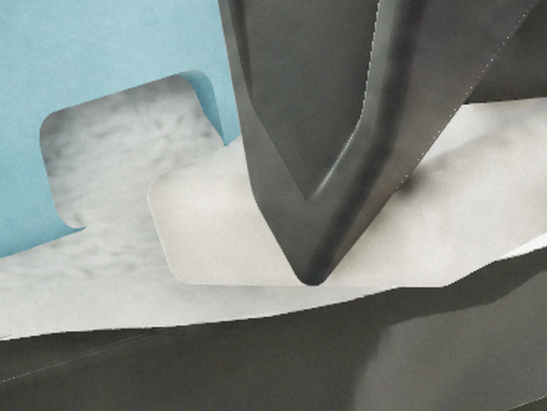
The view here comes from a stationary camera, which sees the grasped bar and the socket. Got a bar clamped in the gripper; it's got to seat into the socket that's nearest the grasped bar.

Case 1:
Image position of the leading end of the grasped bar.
(232, 197)

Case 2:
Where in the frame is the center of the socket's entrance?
(136, 147)

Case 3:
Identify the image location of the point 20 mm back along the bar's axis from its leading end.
(335, 193)

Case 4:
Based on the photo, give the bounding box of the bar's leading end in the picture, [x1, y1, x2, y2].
[135, 116, 321, 283]

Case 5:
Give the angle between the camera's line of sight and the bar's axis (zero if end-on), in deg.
34

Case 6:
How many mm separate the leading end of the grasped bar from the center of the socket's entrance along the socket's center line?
21.7 mm

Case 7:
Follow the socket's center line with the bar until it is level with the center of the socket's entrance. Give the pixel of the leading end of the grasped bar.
(143, 194)

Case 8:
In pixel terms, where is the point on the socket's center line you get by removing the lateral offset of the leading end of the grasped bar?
(226, 145)

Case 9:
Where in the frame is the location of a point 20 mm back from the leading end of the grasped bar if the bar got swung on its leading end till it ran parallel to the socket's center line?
(334, 200)

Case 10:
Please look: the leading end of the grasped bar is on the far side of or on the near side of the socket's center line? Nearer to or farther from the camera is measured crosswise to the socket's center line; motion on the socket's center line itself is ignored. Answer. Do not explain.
Far side

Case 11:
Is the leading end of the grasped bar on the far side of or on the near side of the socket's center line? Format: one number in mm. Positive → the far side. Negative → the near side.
1.1

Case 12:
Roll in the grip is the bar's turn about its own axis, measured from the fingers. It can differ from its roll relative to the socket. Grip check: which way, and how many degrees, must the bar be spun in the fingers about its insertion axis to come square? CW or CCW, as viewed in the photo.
CW 6°

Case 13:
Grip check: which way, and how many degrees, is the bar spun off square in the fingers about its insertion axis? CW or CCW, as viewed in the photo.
CCW 6°

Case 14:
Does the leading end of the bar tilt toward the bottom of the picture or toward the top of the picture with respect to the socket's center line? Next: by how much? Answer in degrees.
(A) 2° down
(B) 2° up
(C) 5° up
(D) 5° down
A

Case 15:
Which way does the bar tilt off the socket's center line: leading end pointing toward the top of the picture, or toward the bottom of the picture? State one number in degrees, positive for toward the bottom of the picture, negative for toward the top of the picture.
2

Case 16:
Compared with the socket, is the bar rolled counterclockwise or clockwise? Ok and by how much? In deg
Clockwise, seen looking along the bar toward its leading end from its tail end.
3° counterclockwise
